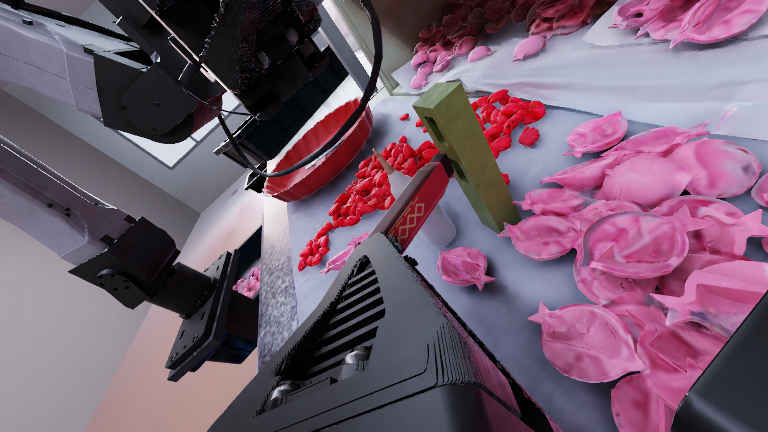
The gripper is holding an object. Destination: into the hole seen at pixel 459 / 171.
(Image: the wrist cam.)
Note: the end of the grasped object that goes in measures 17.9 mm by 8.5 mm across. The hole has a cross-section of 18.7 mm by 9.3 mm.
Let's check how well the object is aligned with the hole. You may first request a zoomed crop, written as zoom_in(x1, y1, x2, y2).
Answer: zoom_in(360, 110, 520, 270)
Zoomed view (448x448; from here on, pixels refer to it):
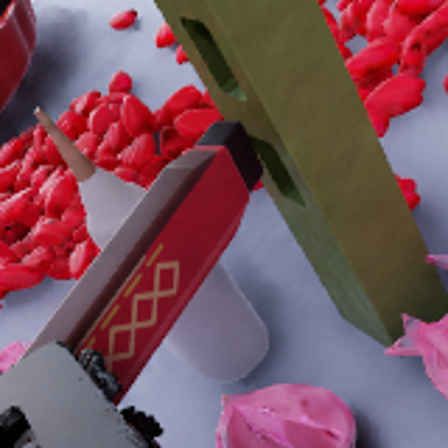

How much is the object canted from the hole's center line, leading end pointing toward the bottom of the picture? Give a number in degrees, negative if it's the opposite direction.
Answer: -11

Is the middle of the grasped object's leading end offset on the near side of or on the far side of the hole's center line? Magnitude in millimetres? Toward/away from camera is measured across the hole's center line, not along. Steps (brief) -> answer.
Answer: Leading end at (240, 145), hole at (277, 171)
Gap along the axis ≈ 4.9 mm
Pushed straight in, it lands at (258, 128)
Its miss has a component of 15.1 px to the near side
Scale that way ≈ 1.58 px/mm
Offset = 15.1 / 1.58 = 9.6 mm
Answer: 9.6 mm to the near side

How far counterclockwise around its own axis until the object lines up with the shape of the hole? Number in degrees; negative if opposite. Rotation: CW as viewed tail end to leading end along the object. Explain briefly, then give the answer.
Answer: Across its leading end, its midline runs from (227, 118) to (252, 170)
Matched to the hole, that would run from (226, 118) to (253, 171)
So it's rolled about 2° clockwise
Answer: 2

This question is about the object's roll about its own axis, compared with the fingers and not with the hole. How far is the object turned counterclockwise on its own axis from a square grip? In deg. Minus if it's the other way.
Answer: -9

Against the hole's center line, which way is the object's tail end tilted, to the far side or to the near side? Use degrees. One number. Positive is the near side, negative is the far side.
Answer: 20

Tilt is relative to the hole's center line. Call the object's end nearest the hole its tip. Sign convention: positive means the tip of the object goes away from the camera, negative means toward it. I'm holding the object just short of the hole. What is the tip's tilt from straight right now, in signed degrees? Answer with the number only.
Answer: 20
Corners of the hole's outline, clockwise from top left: (246, 133), (272, 144), (308, 208), (281, 194)
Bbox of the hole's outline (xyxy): [246, 133, 308, 208]
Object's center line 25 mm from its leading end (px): (173, 238)
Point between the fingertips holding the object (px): (65, 399)
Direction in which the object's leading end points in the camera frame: [0.57, -0.75, 0.32]
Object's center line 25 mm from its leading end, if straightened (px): (145, 231)
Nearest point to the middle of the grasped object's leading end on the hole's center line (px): (260, 187)
